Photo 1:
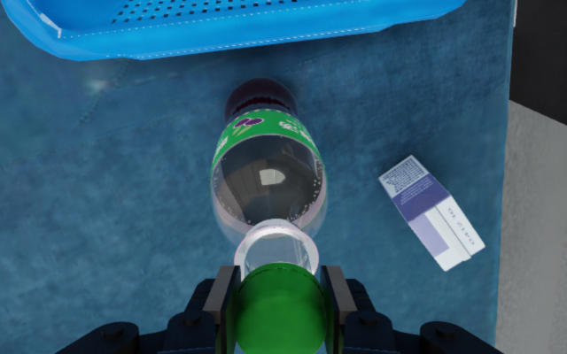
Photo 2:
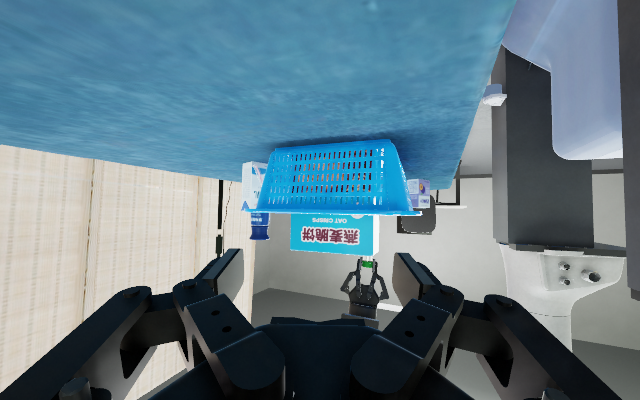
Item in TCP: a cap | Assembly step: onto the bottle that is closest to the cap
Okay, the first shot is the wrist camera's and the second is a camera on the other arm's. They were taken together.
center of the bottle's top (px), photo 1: (279, 290)
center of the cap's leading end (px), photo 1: (280, 299)
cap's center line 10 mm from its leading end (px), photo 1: (280, 318)
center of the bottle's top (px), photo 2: (367, 260)
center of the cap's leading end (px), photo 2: (367, 261)
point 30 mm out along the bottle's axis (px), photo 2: (367, 271)
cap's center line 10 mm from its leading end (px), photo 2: (367, 264)
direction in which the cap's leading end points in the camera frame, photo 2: [0.11, -0.99, 0.11]
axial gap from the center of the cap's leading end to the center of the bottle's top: 2.0 mm
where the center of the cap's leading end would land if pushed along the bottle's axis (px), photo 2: (367, 260)
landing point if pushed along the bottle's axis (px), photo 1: (279, 295)
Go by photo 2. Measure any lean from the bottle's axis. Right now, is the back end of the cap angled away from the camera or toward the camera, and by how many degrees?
Toward the camera, 5 degrees
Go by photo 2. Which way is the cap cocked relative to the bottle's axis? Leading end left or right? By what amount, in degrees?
4 degrees right
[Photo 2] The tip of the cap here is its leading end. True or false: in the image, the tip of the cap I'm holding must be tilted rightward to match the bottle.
False
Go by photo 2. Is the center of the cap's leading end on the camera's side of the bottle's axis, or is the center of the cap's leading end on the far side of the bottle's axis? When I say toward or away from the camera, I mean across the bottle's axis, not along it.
far side
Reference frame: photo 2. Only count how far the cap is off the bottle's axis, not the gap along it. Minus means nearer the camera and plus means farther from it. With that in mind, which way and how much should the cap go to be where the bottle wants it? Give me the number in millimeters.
-2.4 mm
